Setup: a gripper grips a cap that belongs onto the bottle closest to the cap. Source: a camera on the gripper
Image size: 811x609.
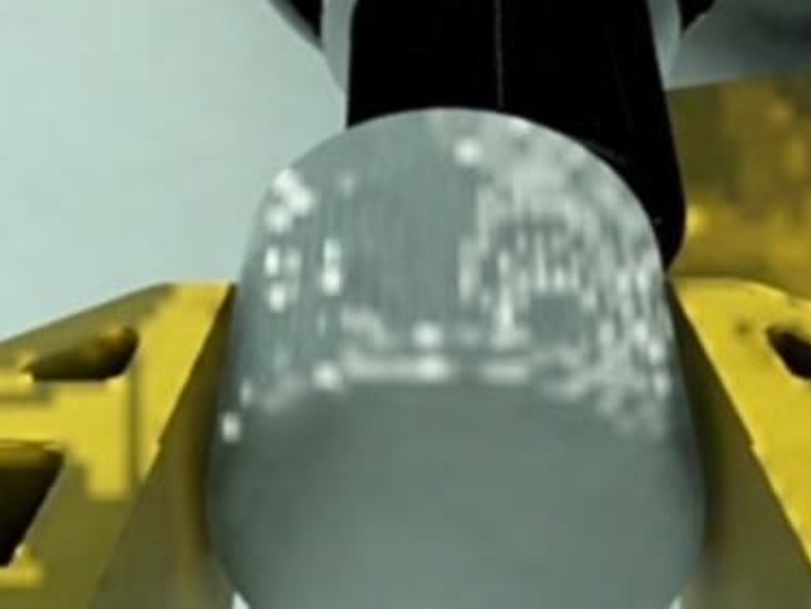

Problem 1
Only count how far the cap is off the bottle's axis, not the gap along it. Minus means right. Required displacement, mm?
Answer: -4.4 mm

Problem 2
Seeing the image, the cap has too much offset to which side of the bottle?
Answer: The left

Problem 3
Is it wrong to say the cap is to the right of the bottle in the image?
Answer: Yes

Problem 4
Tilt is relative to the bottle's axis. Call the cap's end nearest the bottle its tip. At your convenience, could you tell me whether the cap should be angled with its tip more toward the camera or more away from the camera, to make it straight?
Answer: Toward

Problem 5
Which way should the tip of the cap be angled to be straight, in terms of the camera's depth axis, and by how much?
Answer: Toward the camera, 10°
